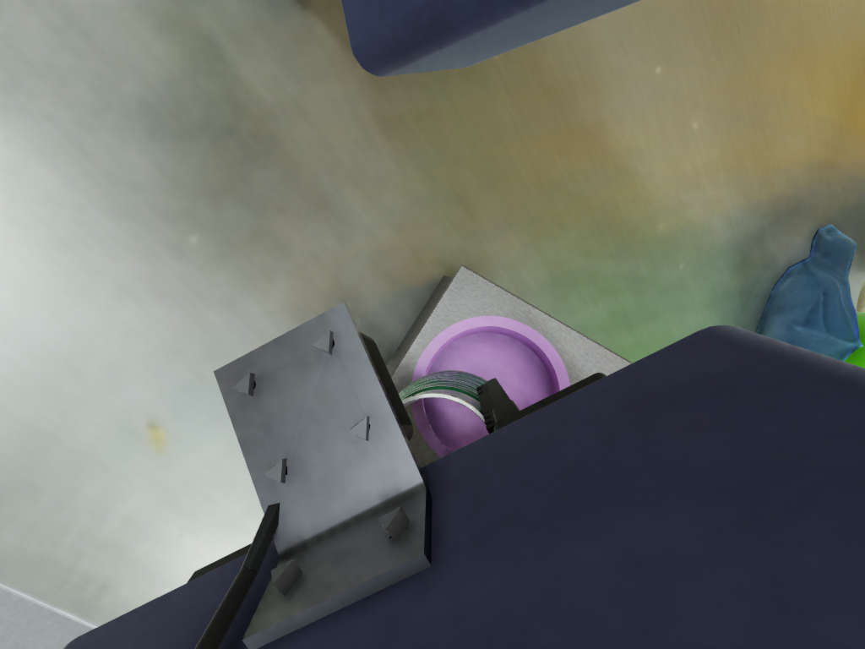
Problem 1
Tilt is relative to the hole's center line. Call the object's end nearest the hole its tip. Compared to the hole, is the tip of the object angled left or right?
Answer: Right.
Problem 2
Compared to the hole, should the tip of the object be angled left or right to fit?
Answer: Left.
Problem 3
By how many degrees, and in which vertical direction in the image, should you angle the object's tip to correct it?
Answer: 6° down
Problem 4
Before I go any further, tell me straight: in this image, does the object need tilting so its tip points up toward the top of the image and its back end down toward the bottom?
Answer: No
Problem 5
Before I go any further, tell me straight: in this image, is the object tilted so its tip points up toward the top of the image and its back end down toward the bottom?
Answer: Yes
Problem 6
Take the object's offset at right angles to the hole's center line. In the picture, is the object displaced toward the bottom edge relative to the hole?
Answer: Yes
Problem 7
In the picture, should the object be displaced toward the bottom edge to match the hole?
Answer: No
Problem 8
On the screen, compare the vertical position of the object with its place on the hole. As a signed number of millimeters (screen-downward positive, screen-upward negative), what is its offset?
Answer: +20.3 mm
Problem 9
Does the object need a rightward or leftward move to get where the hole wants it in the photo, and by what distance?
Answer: Rightward, 17.1 mm
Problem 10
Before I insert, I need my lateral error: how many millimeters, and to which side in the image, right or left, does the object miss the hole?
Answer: 17.1 mm, left
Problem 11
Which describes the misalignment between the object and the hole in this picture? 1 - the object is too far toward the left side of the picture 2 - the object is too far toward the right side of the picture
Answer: 1
